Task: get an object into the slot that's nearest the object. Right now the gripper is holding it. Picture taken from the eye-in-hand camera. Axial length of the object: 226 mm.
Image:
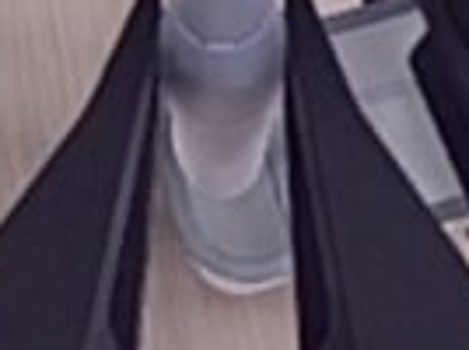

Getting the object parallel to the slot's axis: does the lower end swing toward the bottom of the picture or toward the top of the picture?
Down

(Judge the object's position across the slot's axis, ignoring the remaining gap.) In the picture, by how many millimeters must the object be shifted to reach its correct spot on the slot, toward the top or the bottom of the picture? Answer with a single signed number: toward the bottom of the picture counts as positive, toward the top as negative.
-1.8 mm

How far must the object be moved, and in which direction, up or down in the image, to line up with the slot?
1.8 mm up
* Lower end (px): (221, 159)
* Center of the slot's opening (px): (222, 161)
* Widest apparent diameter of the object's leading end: 78 px
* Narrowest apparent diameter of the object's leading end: 75 px
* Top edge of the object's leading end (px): (222, 121)
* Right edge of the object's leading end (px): (259, 159)
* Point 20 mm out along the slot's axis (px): (222, 147)

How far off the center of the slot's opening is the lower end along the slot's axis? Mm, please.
Can't tell exactly from nearly end-on: about 0 to 22 mm. A side view would settle it.
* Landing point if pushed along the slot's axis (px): (222, 167)
